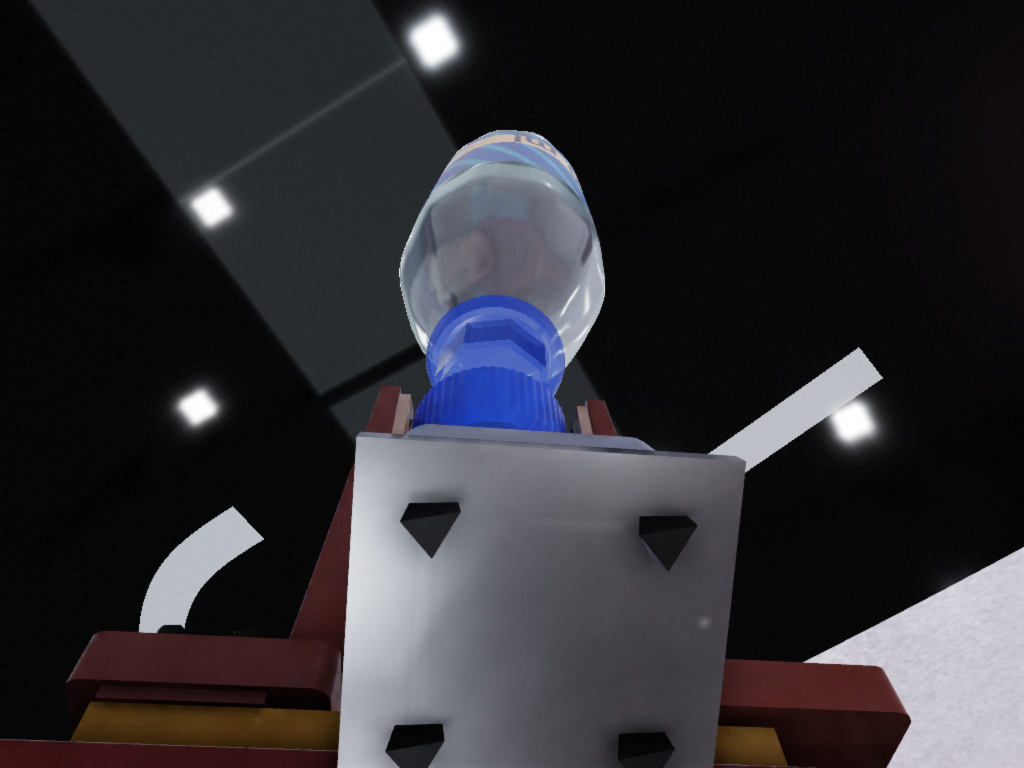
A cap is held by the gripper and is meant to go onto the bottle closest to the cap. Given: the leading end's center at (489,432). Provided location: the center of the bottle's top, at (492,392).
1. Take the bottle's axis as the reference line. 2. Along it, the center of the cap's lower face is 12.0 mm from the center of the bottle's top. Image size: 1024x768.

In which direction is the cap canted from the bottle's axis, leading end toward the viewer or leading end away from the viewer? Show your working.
If it were straight, the cap would be seen about 28° from end-on
It's seen about 35° from end-on
Its back end leans 35 - 28 = 7° away from the viewer, so its leading end points toward the viewer
Answer: toward
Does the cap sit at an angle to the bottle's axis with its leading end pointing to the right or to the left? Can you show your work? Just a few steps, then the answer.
Leading end at (489,432)
10 mm back along its center line: (489,463)
If it were straight, that would be at (486,457)
The difference has a component of 3.1 px to the right
At about 5.36 px/mm, that's 3.1 / 5.36 = 0.6 mm
Its back end leans asin(0.6 / 10) = 3° that way, so its leading end points to the left
Answer: left
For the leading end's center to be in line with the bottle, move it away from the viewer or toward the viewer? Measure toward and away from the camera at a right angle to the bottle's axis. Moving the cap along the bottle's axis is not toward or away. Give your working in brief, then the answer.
Leading end at (489,432), bottle at (492,392)
Gap along the axis ≈ 12.0 mm
Pushed straight on, it lands at (491,405)
Its miss has a component of 12.9 px away from the viewer
Scale that way ≈ 4.25 px/mm
Offset = 12.9 / 4.25 = 3.0 mm
Answer: toward
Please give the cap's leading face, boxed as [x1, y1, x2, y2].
[412, 366, 565, 491]
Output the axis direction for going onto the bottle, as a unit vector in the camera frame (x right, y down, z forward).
[0.02, -0.42, 0.91]
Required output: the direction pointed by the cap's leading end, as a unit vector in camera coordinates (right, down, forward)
[-0.03, -0.52, 0.85]
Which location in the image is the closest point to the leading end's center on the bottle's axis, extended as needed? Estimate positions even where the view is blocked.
(490,418)
